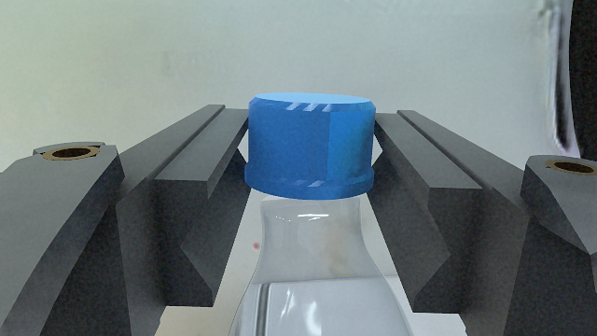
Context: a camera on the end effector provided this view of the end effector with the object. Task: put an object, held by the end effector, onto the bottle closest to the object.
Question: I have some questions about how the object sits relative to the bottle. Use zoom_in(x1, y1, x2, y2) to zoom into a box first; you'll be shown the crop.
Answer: zoom_in(230, 50, 420, 240)
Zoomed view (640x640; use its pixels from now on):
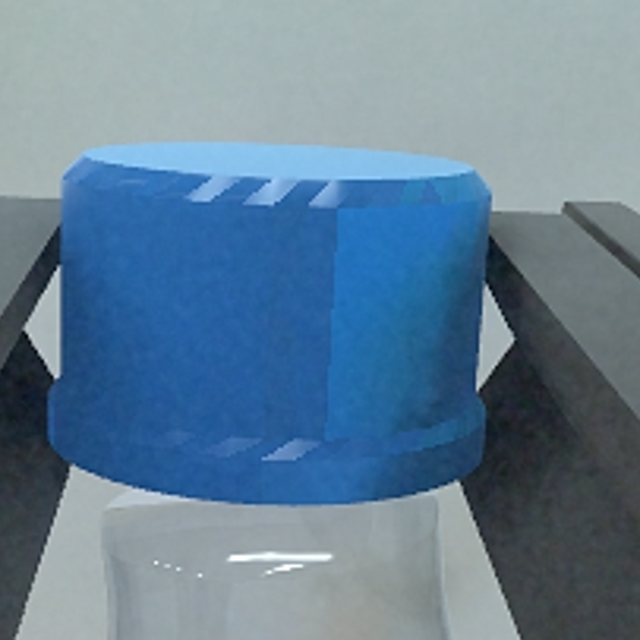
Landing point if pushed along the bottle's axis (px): (270, 504)

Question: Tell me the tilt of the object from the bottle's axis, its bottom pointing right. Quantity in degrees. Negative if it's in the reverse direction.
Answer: -6.4

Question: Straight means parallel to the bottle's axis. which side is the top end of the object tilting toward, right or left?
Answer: right
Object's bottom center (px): (265, 435)
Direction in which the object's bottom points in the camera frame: [-0.03, 0.97, 0.26]
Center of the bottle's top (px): (268, 506)
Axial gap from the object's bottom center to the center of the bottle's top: 5.5 mm
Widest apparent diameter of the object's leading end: 435 px
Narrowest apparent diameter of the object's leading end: 123 px
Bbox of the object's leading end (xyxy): [48, 382, 483, 507]
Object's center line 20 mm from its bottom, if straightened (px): (245, 171)
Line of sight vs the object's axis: 73.6°
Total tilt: 6.4°
